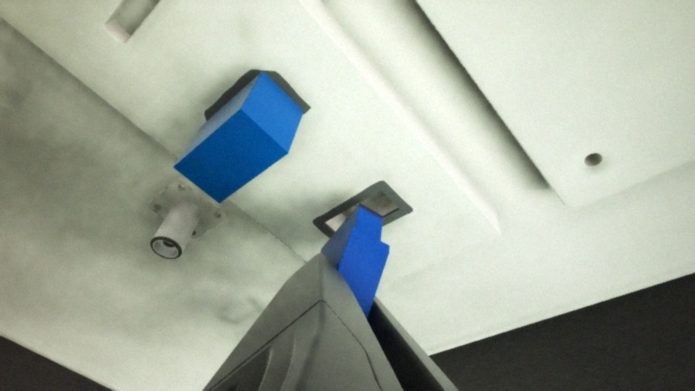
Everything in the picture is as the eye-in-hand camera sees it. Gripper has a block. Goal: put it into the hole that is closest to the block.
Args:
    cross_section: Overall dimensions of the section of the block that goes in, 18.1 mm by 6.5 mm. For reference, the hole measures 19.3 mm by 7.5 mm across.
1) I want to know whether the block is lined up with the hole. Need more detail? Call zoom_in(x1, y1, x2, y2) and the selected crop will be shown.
zoom_in(260, 180, 440, 360)
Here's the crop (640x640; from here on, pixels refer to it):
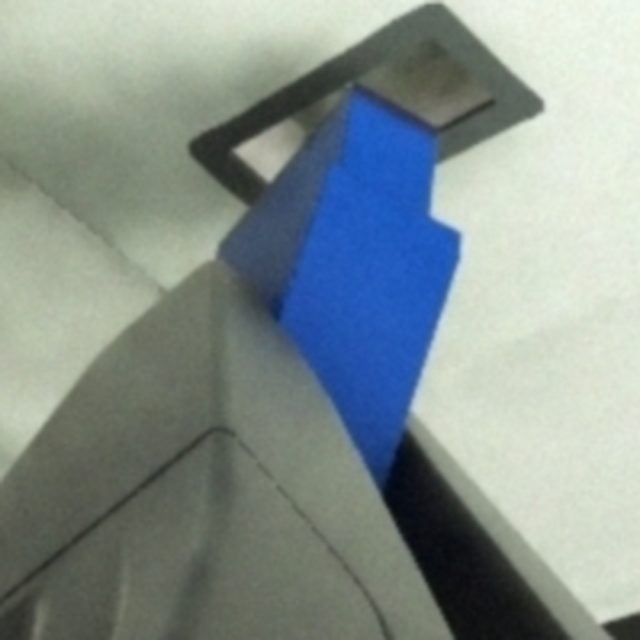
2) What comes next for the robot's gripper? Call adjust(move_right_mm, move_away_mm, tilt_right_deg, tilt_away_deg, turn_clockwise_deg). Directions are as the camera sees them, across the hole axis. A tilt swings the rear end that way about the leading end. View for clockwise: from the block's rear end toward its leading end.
adjust(1.7, 0.7, 1, 4, 18)
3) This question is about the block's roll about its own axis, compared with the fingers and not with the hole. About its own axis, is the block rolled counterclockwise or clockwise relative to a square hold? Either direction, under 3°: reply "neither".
counterclockwise
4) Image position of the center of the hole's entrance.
[357, 128]
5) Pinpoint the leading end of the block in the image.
[324, 189]
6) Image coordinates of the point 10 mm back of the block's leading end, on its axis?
[304, 295]
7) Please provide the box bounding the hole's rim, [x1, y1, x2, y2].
[224, 35, 499, 212]
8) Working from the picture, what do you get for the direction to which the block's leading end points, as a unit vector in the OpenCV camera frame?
[0.13, -0.60, 0.79]
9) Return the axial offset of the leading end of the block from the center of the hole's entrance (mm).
7 mm
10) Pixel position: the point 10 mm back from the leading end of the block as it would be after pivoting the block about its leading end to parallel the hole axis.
[306, 302]
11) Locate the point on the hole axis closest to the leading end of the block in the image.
[348, 200]
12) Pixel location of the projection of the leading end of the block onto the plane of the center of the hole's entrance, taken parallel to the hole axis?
[335, 118]
